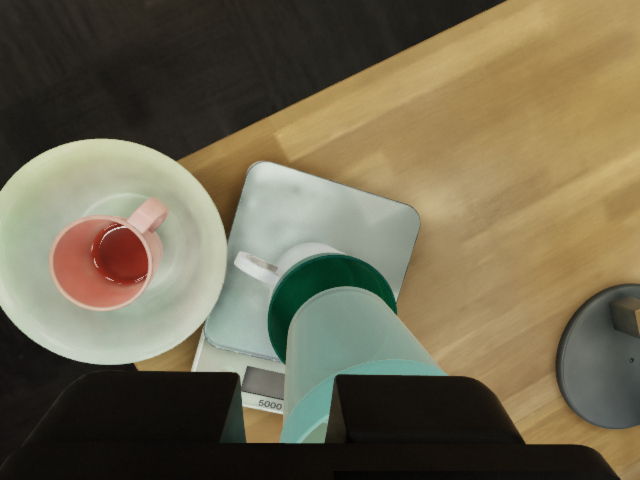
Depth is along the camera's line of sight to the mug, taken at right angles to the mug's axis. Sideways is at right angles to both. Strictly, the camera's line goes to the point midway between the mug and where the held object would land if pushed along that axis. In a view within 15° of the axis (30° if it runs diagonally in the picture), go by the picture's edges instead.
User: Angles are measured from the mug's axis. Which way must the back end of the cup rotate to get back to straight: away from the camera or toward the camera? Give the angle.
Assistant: Toward the camera, 15°
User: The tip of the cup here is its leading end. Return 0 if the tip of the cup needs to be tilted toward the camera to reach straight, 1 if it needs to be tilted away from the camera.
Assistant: 1
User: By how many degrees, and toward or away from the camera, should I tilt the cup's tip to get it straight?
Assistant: 15 degrees, away from the camera.
